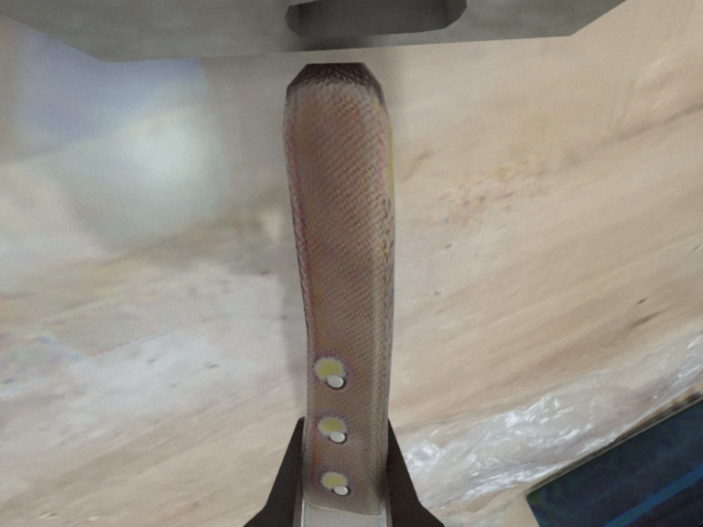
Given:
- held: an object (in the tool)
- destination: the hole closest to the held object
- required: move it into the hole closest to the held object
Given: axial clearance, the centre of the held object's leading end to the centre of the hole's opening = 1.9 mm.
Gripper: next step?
Tilt the object's back end 13° toward the viewer, pivoting on its leading end. Turn it 12° clockwise, as seen from its back end. Move the object 7 mm to the right and 15 mm toward the viewer. Then guide it straight in.

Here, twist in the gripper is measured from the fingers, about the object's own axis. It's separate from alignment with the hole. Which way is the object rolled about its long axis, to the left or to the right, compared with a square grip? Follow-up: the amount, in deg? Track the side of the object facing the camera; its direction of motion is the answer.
11° left

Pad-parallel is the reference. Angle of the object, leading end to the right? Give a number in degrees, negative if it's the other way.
-1
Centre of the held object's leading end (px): (334, 63)
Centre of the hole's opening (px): (374, 18)
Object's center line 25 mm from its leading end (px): (339, 194)
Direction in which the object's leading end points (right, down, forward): [-0.02, -0.90, -0.43]
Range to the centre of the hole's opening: 6.9 cm
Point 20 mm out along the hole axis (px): (380, 158)
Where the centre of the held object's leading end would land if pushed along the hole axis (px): (334, 52)
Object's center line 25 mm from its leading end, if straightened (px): (342, 199)
